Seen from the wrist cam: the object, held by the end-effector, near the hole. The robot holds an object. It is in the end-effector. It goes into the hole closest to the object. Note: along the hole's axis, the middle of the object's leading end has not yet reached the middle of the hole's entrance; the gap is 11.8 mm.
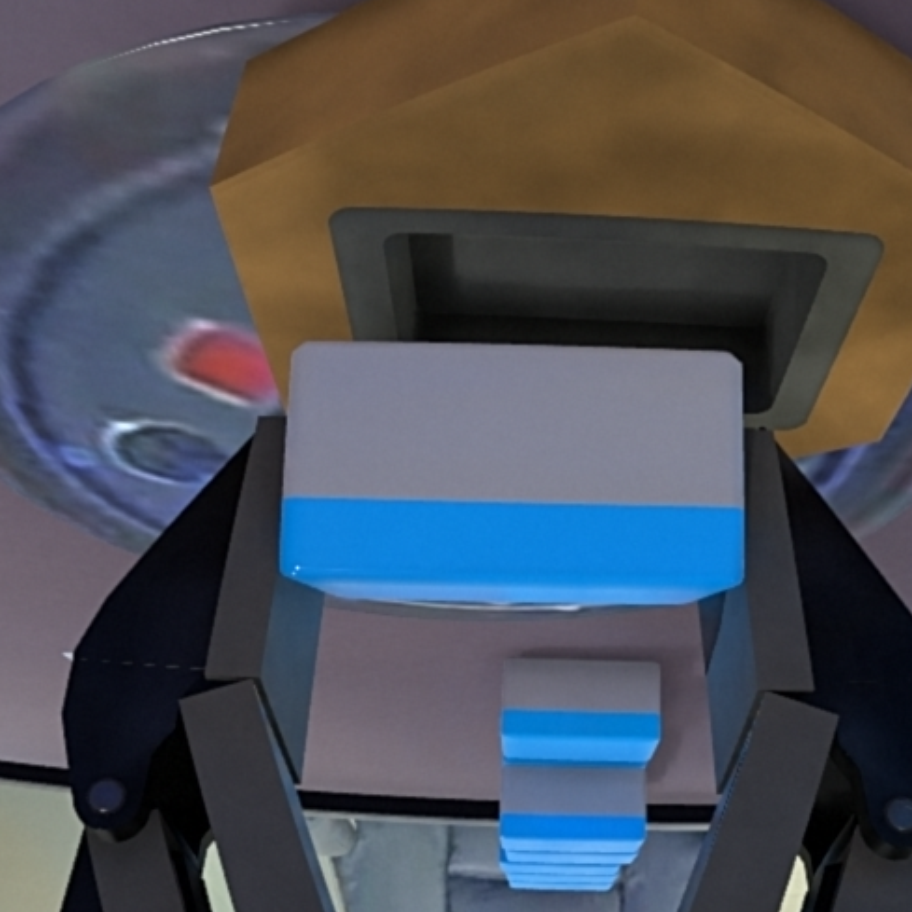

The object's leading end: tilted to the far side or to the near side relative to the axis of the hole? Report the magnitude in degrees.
16.8° to the near side
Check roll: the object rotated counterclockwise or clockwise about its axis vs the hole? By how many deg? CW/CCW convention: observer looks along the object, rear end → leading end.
0.8° clockwise
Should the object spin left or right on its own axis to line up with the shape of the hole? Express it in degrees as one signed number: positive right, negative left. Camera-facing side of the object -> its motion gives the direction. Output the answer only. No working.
-0.8
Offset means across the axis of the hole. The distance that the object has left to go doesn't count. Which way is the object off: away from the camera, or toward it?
toward
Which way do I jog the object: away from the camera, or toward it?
away
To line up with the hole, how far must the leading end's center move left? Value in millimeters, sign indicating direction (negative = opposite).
-10
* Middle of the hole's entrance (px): [598, 332]
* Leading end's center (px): [516, 382]
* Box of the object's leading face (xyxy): [289, 337, 745, 419]
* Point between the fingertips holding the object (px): [514, 474]
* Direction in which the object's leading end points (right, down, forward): [0.01, -0.99, 0.17]
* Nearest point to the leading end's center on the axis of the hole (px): [597, 407]
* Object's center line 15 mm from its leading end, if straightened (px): [511, 489]
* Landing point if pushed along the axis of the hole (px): [520, 306]
